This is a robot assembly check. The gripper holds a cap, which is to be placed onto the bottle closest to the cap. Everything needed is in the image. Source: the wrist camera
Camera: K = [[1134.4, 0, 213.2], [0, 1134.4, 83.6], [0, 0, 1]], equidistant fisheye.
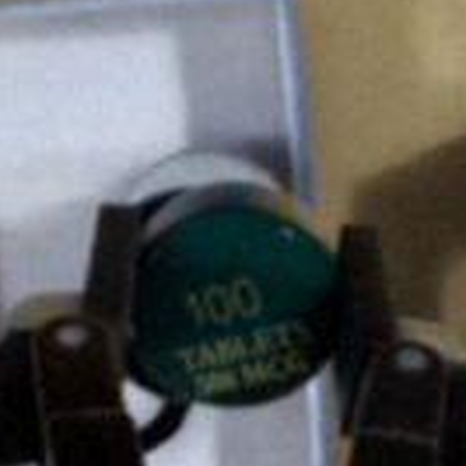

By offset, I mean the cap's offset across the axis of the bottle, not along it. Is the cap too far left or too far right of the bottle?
right

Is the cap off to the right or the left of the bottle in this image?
The right

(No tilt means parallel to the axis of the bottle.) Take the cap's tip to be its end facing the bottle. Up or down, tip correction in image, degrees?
Down 10°

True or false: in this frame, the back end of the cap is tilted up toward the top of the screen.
False

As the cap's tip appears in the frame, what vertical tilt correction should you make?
Tip tilted down

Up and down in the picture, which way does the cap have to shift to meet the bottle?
Down

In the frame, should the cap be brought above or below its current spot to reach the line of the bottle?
Below

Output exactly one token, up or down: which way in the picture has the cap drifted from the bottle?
up
